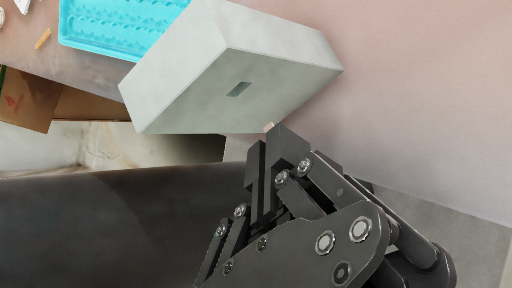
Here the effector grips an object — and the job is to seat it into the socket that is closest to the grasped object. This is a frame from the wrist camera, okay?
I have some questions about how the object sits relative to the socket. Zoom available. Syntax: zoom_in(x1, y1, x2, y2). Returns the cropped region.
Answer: zoom_in(190, 60, 290, 160)
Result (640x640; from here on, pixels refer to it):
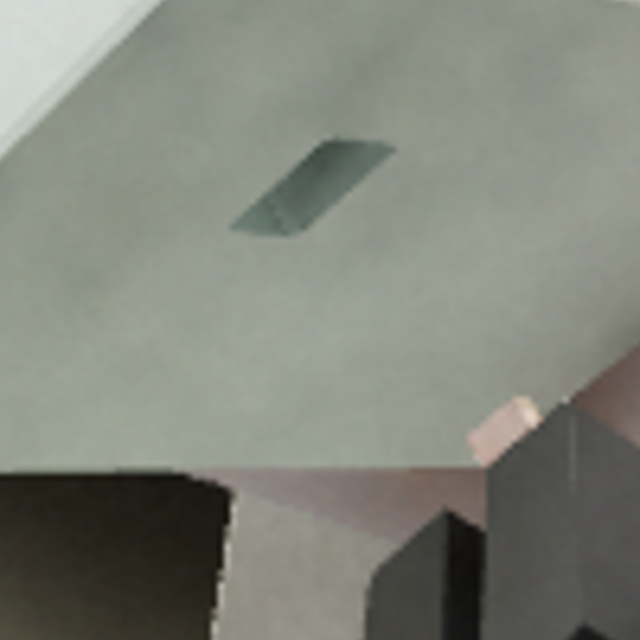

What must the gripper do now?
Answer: Tilt the object's tail end 7° to the left and 8° nearer to the camera, pivoting on its leading end. Turn it 7° anticlockwise, as seen from its tail end. Shift the object 3.5 mm to the left and 6.5 mm nearer to the camera. Then push it straight in.

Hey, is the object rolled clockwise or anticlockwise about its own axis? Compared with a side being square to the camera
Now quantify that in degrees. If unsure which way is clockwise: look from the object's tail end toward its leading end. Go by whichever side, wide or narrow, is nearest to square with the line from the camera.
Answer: Unclear from this view: somewhere between 6° clockwise and 36° anticlockwise. I'd look again from closer, or from another side.

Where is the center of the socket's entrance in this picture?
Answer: [312, 188]

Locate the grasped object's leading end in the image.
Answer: [495, 417]

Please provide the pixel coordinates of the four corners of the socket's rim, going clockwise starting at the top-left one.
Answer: [223, 231], [328, 136], [401, 145], [297, 237]

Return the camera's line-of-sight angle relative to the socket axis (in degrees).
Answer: 66°

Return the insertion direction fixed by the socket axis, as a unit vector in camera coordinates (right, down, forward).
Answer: [-0.42, -0.86, 0.30]

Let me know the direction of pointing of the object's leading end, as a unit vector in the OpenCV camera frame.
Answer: [-0.55, -0.82, 0.16]

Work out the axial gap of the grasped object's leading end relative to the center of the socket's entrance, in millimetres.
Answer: 15.2 mm

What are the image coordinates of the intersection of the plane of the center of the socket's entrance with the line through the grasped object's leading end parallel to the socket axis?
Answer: [385, 201]
